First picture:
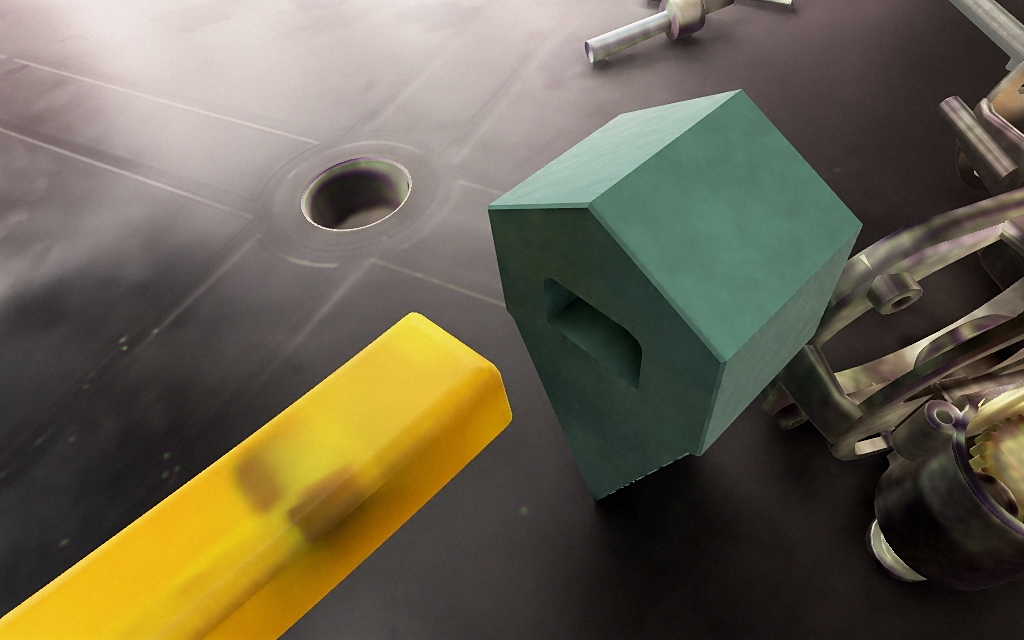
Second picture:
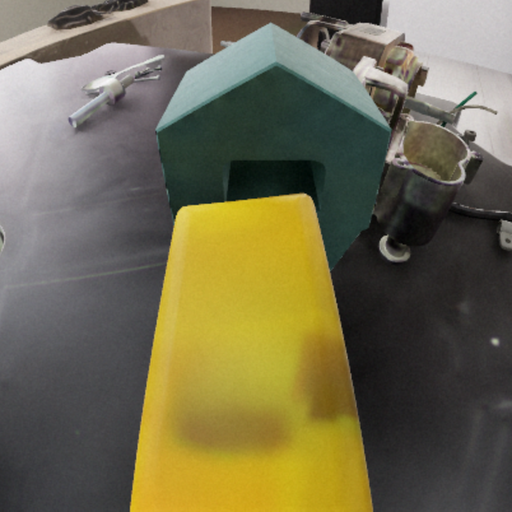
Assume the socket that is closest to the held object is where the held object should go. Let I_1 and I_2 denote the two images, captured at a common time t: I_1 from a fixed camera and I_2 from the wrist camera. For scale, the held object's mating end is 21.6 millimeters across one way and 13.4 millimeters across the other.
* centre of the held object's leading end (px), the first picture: (467, 358)
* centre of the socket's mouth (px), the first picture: (590, 330)
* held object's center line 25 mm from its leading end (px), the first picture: (332, 464)
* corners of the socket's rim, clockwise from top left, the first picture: (541, 270), (643, 340), (638, 390), (547, 322)
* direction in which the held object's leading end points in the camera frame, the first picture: [0.73, -0.57, 0.37]
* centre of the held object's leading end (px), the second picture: (249, 224)
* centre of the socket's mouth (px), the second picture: (273, 186)
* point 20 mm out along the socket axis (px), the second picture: (276, 254)
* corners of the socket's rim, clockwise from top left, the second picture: (220, 160), (327, 159), (320, 210), (225, 211)
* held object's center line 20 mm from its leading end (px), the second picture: (245, 336)
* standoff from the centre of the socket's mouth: 22.6 mm
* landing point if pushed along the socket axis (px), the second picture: (251, 148)
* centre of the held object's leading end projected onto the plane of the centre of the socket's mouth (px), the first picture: (568, 277)

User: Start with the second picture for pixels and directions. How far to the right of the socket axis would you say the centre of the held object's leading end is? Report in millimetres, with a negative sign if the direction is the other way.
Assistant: -4.7

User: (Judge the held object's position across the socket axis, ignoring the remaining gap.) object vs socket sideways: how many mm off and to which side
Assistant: 4.7 mm, left

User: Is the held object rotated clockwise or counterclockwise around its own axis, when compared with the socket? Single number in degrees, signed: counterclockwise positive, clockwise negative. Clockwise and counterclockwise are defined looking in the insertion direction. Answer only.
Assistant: 6

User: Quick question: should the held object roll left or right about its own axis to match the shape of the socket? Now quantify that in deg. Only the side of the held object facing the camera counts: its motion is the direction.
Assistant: 6° right

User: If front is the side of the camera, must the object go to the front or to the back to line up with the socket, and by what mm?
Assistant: To the back, 10.4 mm.

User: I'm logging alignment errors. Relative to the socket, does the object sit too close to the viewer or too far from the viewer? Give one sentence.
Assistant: It sits too close to the viewer.

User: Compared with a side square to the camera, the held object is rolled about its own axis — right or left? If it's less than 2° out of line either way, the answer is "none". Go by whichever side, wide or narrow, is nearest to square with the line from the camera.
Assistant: left
